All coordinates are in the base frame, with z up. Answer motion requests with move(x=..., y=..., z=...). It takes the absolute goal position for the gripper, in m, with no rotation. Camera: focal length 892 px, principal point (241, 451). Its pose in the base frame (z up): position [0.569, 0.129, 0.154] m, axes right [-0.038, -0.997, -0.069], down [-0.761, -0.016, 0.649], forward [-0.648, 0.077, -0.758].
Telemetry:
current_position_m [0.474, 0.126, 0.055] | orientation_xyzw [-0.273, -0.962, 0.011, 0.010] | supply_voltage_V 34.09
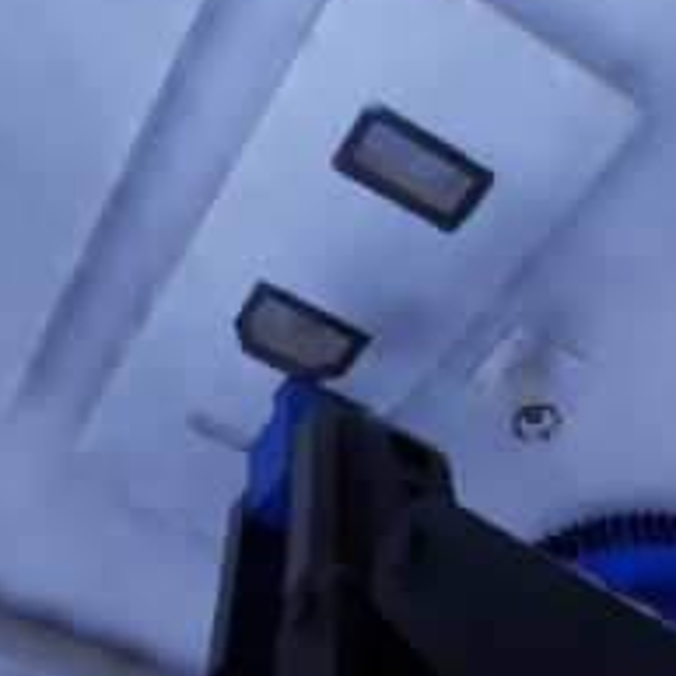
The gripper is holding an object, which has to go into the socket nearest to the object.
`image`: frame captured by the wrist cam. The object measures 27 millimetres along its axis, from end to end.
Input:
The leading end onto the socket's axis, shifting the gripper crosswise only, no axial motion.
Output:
move(x=0.477, y=0.131, z=0.055)

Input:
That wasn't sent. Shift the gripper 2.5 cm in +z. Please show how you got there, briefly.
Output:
Now at [0.474, 0.126, 0.055]
Move by [0.000, 0.000, 0.025]
x: 0.474 + 0.000 = 0.474
y: 0.126 + 0.000 = 0.126
z: 0.055 + 0.025 = 0.080
Final answer: move(x=0.474, y=0.126, z=0.080)
